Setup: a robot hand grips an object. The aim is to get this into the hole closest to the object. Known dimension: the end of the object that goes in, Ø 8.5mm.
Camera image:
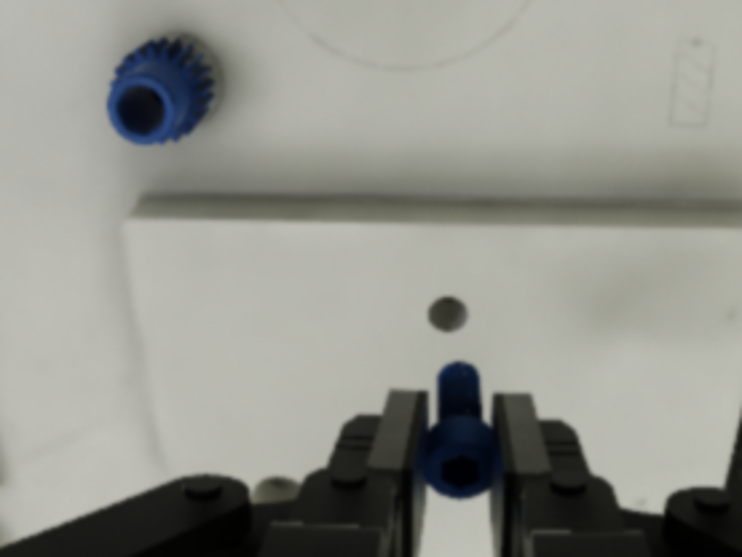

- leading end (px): [458, 377]

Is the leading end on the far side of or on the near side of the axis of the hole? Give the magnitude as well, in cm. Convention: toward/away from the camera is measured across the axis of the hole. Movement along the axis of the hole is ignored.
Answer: near side, 0.4 cm
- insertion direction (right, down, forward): [-0.01, -0.40, 0.92]
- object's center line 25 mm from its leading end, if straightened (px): [458, 458]
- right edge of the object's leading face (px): [480, 377]

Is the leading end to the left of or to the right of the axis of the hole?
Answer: right
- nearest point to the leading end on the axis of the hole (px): [446, 395]
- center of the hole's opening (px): [448, 314]
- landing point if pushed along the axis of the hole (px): [458, 298]
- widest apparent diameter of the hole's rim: 39 px
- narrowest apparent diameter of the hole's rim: 34 px
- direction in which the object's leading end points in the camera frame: [-0.02, -0.40, 0.91]
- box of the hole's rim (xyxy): [428, 297, 467, 331]
